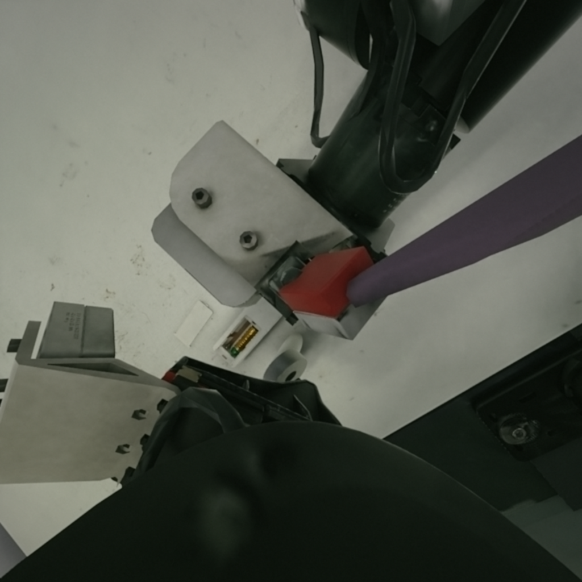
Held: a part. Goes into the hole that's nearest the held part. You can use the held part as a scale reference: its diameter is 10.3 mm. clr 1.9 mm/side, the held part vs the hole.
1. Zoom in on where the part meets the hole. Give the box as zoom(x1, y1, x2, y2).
zoom(240, 330, 340, 430)
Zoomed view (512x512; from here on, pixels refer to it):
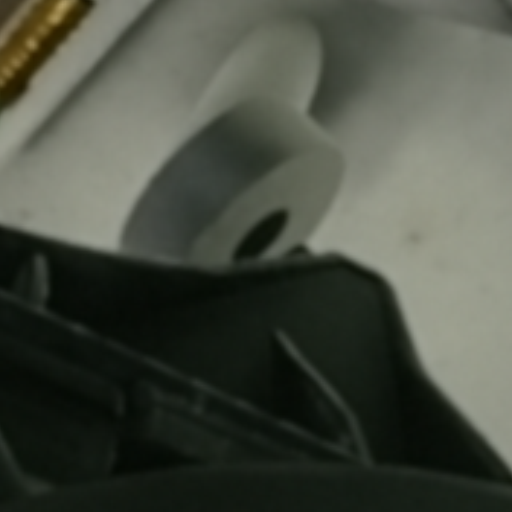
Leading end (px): [280, 259]
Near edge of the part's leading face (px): [274, 252]
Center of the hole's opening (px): [260, 238]
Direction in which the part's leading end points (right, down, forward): [-0.66, -0.52, 0.54]
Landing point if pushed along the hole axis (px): [249, 224]
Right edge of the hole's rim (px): [287, 210]
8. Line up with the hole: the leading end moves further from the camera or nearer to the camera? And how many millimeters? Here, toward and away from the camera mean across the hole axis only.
Further, 9.0 mm
